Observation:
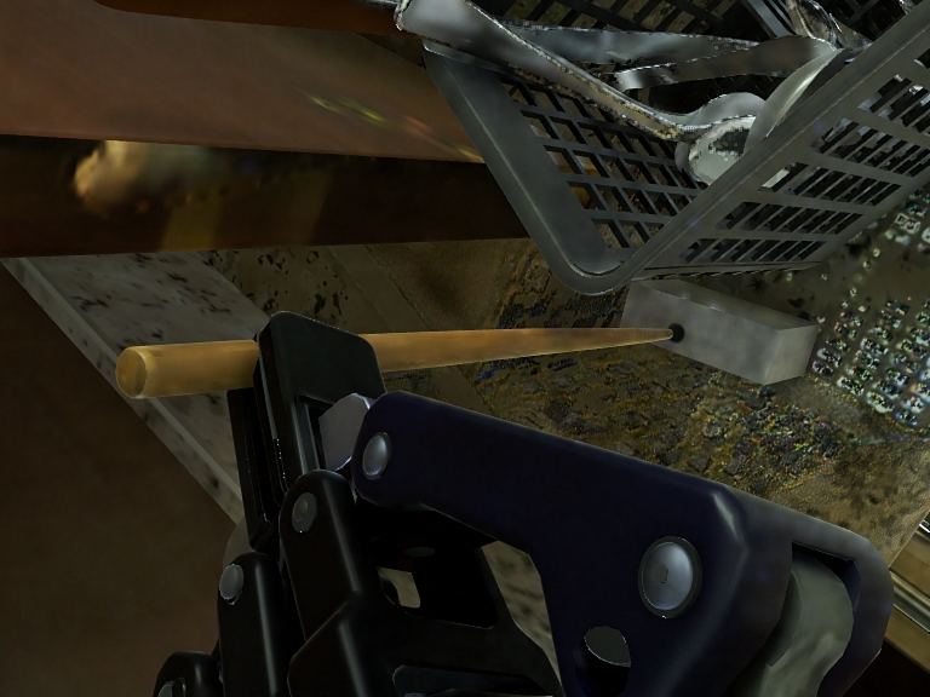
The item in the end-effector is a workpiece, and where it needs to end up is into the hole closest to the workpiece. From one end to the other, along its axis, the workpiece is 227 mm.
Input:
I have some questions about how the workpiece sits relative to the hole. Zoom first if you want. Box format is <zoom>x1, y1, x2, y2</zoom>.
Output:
<zoom>600, 280, 730, 410</zoom>
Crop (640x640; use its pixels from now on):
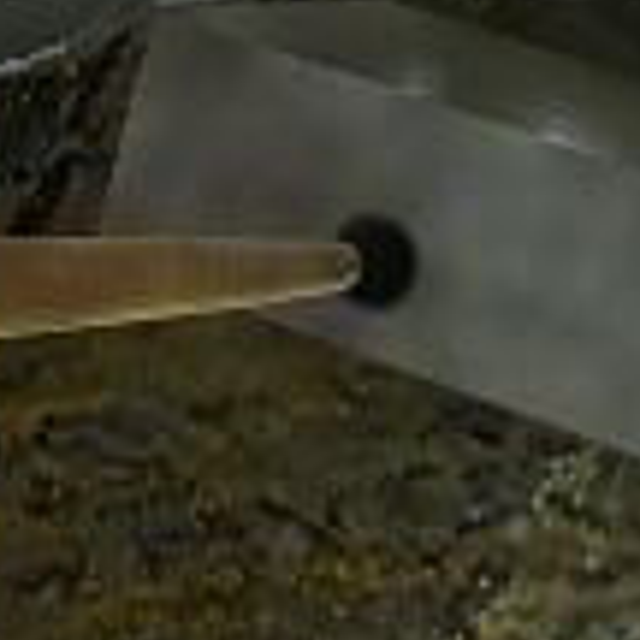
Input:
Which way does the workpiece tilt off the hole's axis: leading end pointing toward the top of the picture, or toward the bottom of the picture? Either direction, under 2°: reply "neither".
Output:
neither
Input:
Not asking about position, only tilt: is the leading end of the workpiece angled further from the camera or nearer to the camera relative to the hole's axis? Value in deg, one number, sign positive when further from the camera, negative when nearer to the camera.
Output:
6
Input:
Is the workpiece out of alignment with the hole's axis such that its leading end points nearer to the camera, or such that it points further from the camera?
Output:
Further
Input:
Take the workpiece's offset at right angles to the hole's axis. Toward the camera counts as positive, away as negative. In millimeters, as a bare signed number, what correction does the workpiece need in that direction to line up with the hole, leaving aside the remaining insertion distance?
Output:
2.1
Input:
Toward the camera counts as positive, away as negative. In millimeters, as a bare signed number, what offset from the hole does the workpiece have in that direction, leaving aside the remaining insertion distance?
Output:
-2.1
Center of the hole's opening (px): (374, 263)
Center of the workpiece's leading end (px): (340, 265)
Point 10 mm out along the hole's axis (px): (310, 271)
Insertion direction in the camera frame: [0.62, -0.07, 0.78]
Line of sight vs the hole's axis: 26°
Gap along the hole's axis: 1.2 mm
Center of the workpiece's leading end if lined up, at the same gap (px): (367, 264)
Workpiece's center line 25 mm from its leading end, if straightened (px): (171, 285)
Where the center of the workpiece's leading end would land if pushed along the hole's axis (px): (348, 264)
